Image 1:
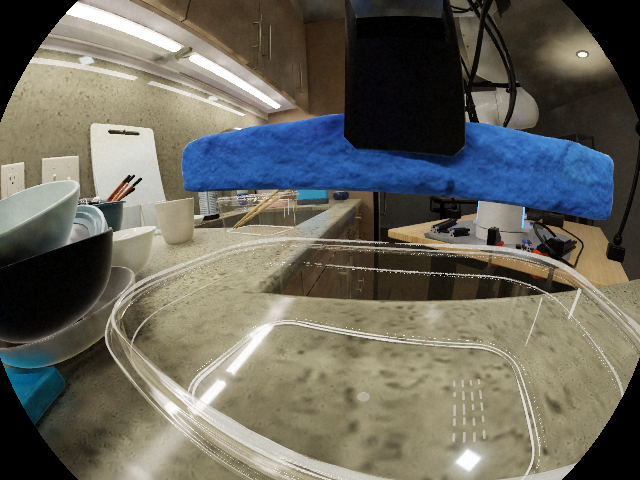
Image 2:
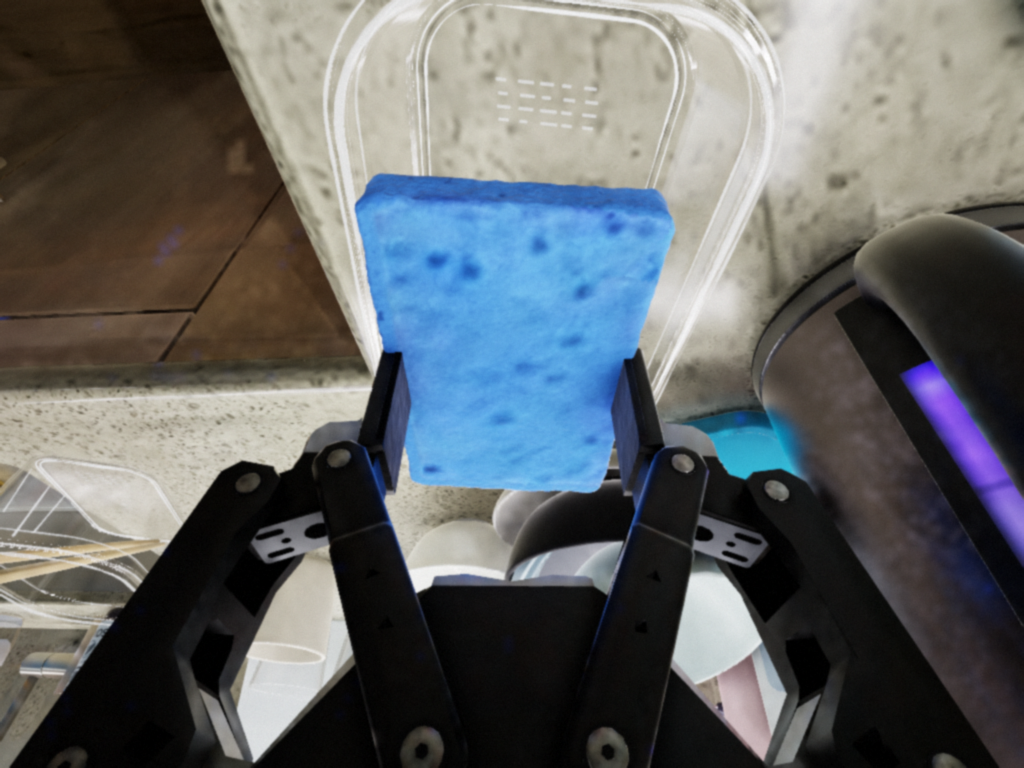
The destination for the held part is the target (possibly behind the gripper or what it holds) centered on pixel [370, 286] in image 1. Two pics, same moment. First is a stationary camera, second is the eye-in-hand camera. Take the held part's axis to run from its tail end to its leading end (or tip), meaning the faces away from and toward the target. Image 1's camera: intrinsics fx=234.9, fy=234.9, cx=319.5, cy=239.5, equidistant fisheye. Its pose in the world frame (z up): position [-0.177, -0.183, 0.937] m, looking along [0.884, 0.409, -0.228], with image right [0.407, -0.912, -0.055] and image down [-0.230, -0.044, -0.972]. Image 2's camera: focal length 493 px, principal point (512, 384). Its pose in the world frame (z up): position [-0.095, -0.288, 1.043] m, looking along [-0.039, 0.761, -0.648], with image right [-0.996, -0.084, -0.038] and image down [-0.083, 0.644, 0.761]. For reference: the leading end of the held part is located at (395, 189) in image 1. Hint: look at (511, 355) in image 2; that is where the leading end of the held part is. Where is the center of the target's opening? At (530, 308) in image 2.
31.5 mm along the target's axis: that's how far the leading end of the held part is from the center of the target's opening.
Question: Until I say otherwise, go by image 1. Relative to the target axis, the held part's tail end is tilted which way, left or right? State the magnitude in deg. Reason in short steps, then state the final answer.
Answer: Leading end at (395, 189)
10 mm back along its center line: (395, 158)
If it were straight, that would be at (393, 158)
The difference has a component of 2.0 px right
At about 3.07 px/mm, that's 2.0 / 3.07 = 0.7 mm
Its tail end leans asin(0.7 / 10) = 4° that way, so its leading end points left
Answer: Right, 4°

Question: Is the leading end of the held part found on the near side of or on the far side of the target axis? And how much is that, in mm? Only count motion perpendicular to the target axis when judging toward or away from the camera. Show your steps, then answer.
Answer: Image 1: leading end at (395, 189), target at (370, 286)
Image 2: leading end at (511, 355), target at (530, 308)
Let g be the gap along the axis, d the offset away from image 1's camera, and s the offset to the right in image 1
s ≈ 8.1 mm
In image 1 it looks 30.5 mm out along the axis: 0.91 g + 0.42 d - 0.02 s = 30.5
In image 2 it looks -5.6 mm across the axis (right is positive): -1.0 d - 0.06 s = -5.6
Solving: g = 31.3 mm, d = 5.1 mm
Answer: Far side, 5.1 mm

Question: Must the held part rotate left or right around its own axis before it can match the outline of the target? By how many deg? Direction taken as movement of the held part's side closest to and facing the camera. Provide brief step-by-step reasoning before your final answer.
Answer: Across its leading end, its midline runs from (249, 187) to (547, 207)
Matched to the target, that would run from (253, 186) to (552, 208)
So it's rolled about 3° right
Answer: Left, 3°

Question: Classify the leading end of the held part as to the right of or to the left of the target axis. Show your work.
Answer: Leading end at (395, 189), target at (370, 286)
Gap along the axis ≈ 31.5 mm
Pushed straight in, it lands at (393, 280)
Its miss has a component of 23.3 px right
Scale that way ≈ 2.89 px/mm
Offset = 23.3 / 2.89 = 8.1 mm
Answer: Right
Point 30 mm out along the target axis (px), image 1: (369, 194)
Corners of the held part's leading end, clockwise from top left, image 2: (366, 170), (671, 184), (597, 464), (418, 455)
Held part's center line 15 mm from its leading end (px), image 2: (509, 389)
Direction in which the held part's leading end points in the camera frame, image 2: [0.04, -0.72, 0.70]
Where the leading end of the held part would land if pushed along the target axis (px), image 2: (514, 291)

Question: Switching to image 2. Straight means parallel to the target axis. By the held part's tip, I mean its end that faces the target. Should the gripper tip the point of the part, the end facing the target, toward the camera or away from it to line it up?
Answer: Toward the camera

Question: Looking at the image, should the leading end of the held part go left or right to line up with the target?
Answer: Right

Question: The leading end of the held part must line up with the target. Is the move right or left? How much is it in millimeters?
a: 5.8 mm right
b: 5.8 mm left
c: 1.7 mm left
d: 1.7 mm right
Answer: a
